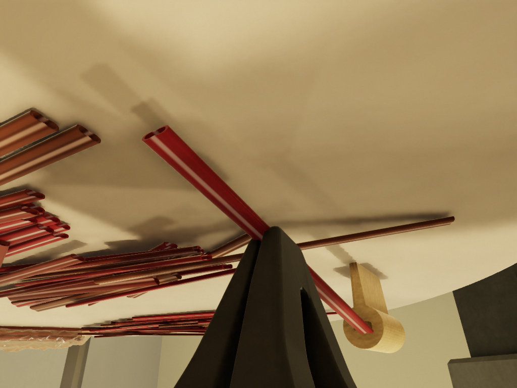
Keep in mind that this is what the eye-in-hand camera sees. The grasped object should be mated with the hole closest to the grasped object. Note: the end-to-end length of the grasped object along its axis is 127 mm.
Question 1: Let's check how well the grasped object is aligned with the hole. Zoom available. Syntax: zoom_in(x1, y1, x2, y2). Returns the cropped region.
zoom_in(300, 280, 400, 380)
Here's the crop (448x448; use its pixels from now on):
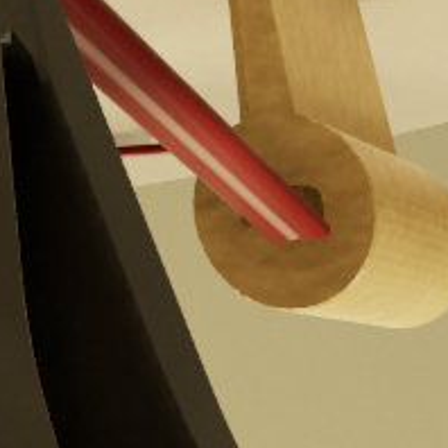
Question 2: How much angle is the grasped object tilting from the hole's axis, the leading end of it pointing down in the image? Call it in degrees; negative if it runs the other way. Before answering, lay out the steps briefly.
Leading end at (297,231)
50 mm back along its center line: (100,45)
If it were straight, that would be at (63,166)
The difference has a component of 126.7 px up in the image
At about 14.52 px/mm, that's 126.7 / 14.52 = 8.7 mm
Its tail end leans asin(8.7 / 50) = 10° that way, so its leading end points down in the image
Final answer: +10
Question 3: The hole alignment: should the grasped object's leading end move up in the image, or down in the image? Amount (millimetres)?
1.6 mm up
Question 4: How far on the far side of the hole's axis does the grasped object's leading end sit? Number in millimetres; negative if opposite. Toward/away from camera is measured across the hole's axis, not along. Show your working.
Leading end at (297,231), hole at (281,208)
Gap along the axis ≈ 4.3 mm
Pushed straight in, it lands at (312,235)
Its miss has a component of 35.8 px towards the camera
Scale that way ≈ 10.49 px/mm
Offset = 35.8 / 10.49 = 3.4 mm
Final answer: -3.4
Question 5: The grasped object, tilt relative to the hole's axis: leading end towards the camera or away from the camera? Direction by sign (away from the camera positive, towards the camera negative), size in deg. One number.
0
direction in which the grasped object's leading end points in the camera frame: [0.50, 0.54, 0.68]
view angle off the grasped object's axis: 20°
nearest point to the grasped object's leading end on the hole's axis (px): (265,204)
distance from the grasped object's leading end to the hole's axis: 3.8 mm
